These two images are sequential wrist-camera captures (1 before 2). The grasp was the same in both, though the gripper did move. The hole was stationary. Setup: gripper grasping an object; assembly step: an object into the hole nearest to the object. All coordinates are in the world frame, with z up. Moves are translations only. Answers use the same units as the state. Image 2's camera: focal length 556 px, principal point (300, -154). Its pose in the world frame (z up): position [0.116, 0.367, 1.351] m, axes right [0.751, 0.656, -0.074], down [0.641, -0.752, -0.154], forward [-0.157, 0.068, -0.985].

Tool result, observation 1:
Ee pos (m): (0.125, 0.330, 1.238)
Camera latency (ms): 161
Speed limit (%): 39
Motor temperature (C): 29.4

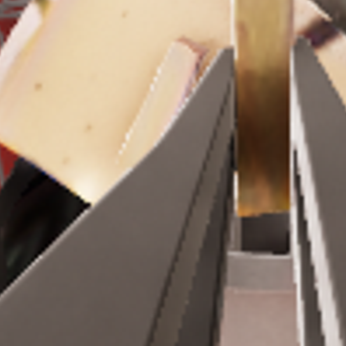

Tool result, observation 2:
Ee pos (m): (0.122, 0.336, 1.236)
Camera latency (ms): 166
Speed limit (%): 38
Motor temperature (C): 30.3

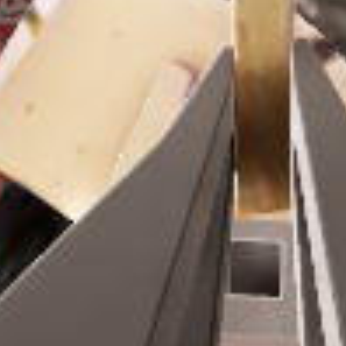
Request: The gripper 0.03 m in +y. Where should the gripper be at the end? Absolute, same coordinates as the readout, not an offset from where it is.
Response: (0.122, 0.366, 1.236)
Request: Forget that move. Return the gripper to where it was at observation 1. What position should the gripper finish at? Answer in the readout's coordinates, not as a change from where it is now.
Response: (0.125, 0.330, 1.238)
